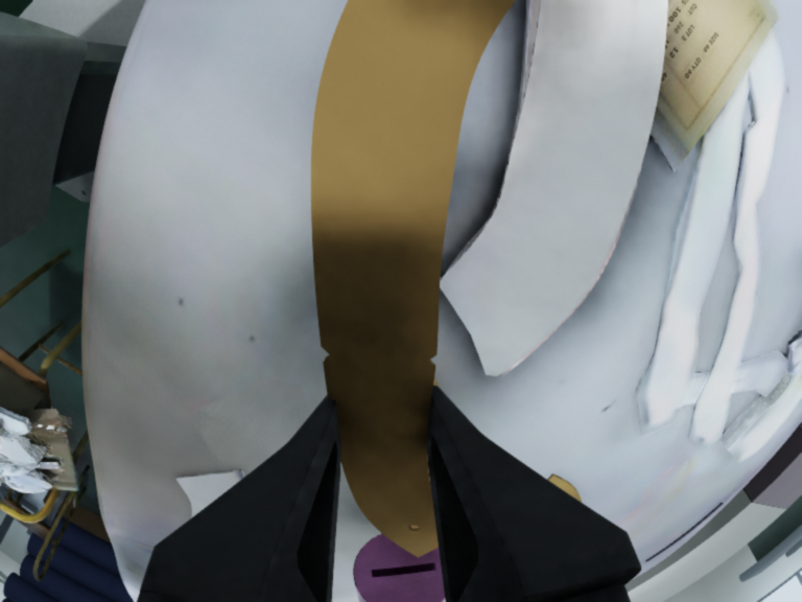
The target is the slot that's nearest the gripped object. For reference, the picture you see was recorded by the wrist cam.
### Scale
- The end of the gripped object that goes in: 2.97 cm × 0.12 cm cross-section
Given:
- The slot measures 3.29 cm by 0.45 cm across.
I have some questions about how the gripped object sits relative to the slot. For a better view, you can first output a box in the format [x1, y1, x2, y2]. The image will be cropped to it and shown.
[320, 422, 500, 602]
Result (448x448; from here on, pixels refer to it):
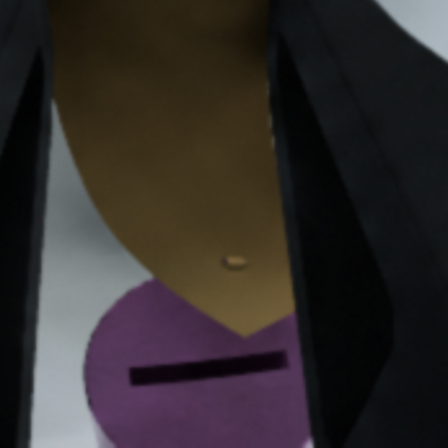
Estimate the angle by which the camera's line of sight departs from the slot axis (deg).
22°
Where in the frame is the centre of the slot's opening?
(209, 369)
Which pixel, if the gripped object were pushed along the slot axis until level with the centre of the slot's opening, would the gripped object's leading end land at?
(237, 374)
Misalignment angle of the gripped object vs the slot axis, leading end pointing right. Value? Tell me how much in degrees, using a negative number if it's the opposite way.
1
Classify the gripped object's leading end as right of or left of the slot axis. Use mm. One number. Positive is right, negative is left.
6.0
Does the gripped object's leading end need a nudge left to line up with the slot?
Yes
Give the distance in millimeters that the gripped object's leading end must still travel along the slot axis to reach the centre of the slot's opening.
22.2 mm
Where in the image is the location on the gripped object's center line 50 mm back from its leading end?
(260, 200)
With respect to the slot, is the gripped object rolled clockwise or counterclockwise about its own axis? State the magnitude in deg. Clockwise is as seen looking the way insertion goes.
Clockwise, 12°
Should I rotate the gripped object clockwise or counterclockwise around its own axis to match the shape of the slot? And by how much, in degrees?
Counterclockwise, 12°
